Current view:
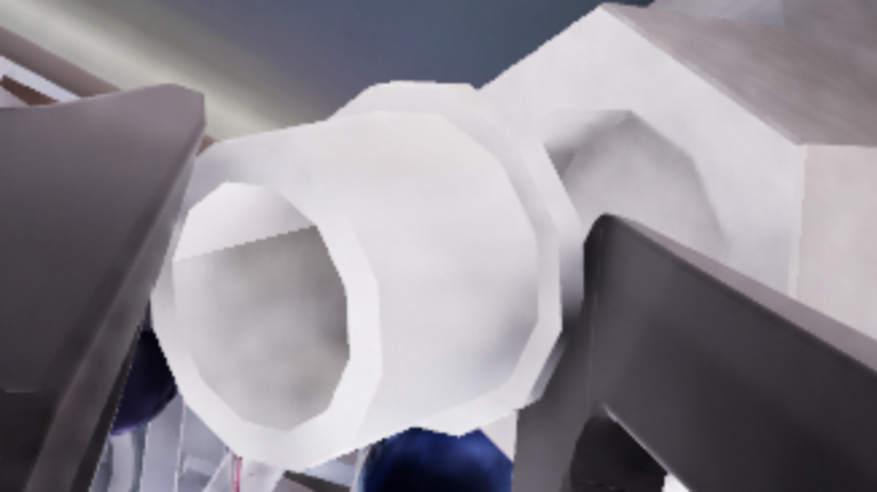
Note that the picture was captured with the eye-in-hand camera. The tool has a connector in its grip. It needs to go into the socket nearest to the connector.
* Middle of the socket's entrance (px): [584, 264]
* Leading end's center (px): [439, 253]
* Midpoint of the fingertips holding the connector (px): [369, 238]
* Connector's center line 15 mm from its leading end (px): [282, 299]
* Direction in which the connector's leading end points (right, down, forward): [0.72, -0.17, 0.67]
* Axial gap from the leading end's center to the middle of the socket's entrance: 0.0200 m
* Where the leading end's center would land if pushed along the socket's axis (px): [615, 248]
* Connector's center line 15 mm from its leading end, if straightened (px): [275, 258]

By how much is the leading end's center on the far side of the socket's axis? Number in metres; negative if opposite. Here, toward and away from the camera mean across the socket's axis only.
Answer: -0.0029

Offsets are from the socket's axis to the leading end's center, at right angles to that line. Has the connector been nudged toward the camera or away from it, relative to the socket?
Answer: Toward it

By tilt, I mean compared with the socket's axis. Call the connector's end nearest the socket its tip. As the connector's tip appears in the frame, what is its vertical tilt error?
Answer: Tip tilted up
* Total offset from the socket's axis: 0.0031 m
